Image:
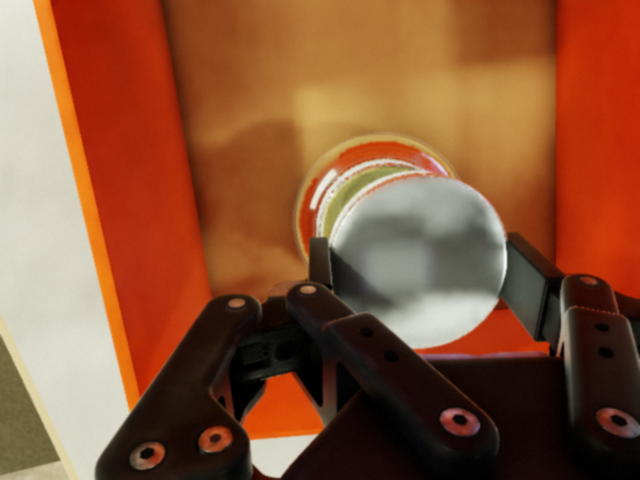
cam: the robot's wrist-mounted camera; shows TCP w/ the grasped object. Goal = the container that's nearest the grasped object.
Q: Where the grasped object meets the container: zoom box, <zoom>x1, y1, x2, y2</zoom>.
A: <zoom>210, 110, 500, 400</zoom>
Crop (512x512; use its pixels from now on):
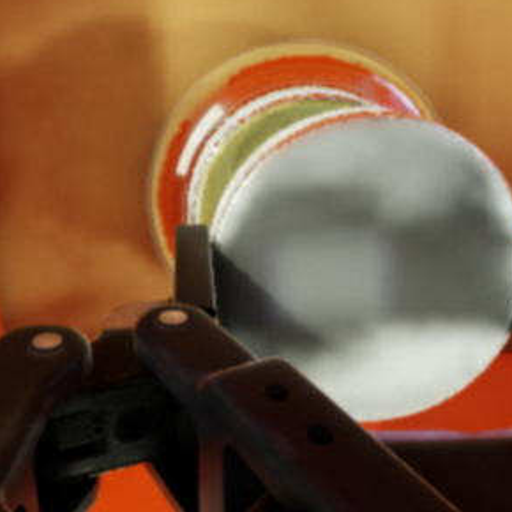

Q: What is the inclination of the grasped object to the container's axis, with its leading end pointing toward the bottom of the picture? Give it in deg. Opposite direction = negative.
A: 1.6

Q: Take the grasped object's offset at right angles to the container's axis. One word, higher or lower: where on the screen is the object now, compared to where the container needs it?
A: lower

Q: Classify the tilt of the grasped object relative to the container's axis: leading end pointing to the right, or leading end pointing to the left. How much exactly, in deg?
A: 0.7 degrees left

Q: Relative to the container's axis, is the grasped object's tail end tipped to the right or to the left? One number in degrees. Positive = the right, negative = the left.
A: 0.7

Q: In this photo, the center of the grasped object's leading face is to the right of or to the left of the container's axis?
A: right
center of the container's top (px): (313, 218)
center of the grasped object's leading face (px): (357, 258)
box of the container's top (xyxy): [191, 95, 437, 333]
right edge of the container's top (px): (438, 219)
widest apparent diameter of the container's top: 249 px
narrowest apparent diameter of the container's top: 237 px
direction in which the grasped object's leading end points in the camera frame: [0.01, -0.19, 0.98]

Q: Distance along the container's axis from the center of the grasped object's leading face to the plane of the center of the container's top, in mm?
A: Hard to tell from nearly end-on: about 6 to 26 mm. A side view would settle it.
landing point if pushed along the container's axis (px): (341, 235)
